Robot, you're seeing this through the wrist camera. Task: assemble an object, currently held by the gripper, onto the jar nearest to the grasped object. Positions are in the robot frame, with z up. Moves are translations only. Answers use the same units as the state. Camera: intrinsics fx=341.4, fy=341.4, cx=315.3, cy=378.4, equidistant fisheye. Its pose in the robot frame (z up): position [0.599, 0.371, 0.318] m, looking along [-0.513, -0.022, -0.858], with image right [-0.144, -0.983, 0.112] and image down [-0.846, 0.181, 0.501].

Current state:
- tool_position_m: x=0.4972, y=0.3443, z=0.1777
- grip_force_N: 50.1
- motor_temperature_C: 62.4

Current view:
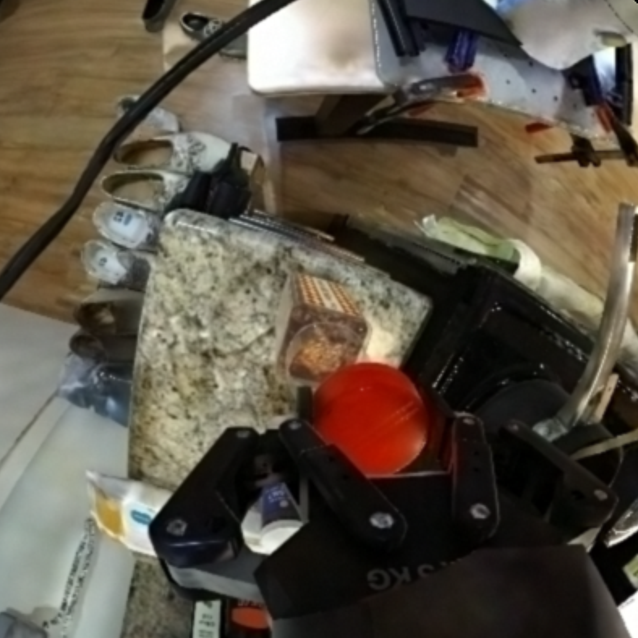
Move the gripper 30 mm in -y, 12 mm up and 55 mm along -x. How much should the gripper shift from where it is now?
x=-0.0550, y=-0.0300, z=0.0120
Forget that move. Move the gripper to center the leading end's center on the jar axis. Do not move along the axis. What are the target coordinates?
x=0.5001, y=0.3561, z=0.1777
